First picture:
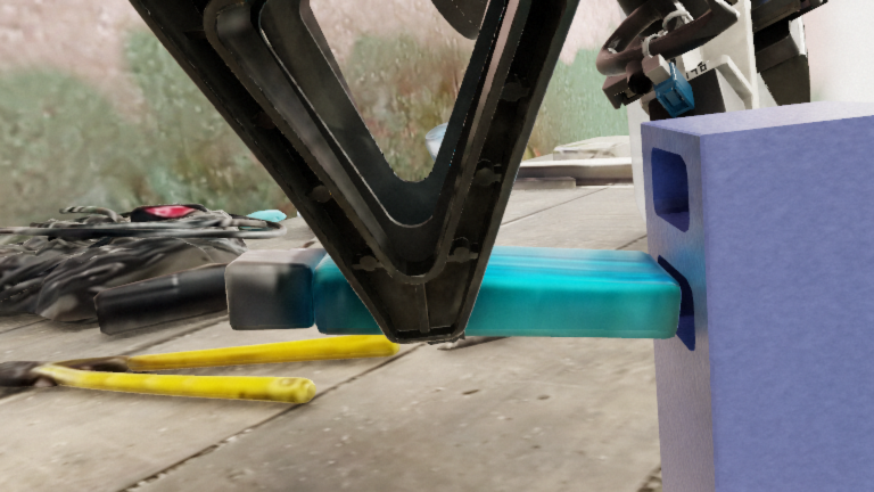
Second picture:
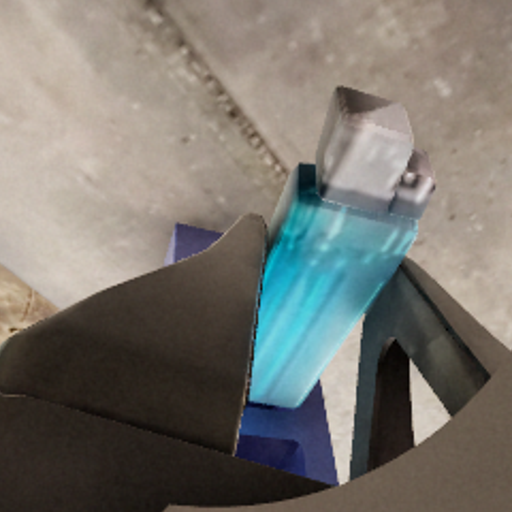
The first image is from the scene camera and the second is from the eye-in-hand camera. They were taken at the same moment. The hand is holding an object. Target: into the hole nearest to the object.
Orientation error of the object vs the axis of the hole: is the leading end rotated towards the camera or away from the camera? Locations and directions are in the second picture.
away

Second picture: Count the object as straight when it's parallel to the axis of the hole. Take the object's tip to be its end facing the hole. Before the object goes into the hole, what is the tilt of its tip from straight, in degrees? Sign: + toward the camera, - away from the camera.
-9°

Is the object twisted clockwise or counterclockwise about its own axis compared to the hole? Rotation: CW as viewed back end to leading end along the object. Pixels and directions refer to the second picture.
clockwise

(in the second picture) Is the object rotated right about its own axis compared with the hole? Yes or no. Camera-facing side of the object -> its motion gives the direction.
no

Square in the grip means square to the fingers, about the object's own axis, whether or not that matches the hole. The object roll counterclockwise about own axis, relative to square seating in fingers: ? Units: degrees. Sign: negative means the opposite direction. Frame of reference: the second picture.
9

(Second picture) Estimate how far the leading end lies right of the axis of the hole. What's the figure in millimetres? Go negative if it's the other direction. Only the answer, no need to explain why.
1.6
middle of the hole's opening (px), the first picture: [674, 301]
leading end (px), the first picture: [666, 294]
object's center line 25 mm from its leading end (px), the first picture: [536, 292]
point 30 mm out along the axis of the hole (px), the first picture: [517, 316]
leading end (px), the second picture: [254, 386]
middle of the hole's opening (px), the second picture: [248, 385]
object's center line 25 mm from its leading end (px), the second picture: [283, 327]
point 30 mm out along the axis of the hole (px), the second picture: [289, 301]
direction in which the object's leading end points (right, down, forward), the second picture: [-0.30, 0.65, 0.70]
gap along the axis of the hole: 1.1 mm
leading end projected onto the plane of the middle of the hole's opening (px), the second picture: [253, 389]
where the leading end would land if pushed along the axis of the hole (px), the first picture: [672, 293]

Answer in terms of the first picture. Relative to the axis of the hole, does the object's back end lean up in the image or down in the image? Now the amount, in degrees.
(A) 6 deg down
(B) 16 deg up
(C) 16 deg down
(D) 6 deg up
D

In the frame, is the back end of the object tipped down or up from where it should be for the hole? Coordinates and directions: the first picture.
up

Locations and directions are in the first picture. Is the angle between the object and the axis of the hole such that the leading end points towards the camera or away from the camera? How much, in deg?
6 deg away

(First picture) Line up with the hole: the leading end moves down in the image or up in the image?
down
